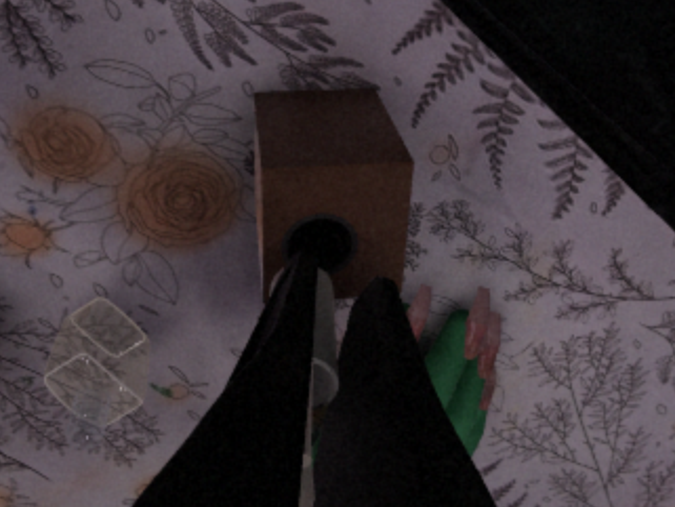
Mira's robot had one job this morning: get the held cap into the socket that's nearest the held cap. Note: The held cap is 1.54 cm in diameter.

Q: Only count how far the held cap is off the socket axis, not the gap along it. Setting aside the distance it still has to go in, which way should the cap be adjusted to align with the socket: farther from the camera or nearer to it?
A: Farther

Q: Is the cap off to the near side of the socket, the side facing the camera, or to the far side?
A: near

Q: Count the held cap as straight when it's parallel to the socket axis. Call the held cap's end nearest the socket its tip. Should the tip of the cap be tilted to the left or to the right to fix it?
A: The tip should be tilted to the left.

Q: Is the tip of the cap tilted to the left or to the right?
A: The tip is tilted to the right.

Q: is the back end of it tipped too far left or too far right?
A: left

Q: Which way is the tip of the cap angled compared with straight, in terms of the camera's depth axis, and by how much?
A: Away from the camera, 2°

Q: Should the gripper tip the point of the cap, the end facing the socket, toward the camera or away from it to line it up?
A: Toward the camera

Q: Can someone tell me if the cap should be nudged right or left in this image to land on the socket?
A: It should be nudged right.

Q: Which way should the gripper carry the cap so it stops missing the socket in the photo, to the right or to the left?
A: It should carry it to the right.
